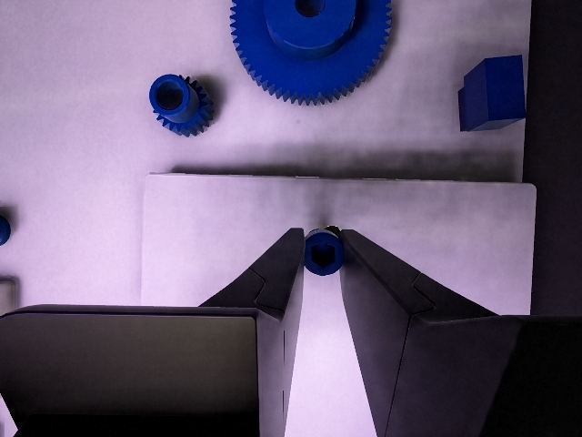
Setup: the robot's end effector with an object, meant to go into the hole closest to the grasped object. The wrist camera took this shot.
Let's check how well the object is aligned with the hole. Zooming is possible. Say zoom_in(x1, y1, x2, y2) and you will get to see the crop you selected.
zoom_in(270, 200, 370, 300)
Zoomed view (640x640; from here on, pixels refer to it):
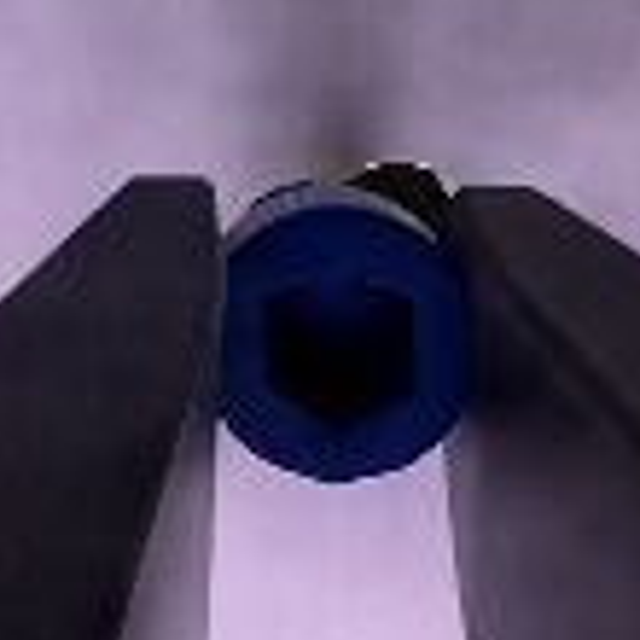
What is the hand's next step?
Tilt the object's rear end 3 deg up in the image, pivoting on its leading end. Move the object 5.8 mm right. Then slide it straight in.
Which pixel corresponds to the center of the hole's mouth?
(397, 237)
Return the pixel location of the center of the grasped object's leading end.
(302, 253)
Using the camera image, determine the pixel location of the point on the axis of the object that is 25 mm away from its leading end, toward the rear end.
(331, 332)
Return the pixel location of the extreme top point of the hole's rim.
(397, 161)
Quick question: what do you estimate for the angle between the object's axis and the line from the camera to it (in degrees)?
9 deg
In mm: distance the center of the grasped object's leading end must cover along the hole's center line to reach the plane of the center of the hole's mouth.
Can't tell exactly when looking along the axis: roughly 0 to 12 mm. A side view would help.
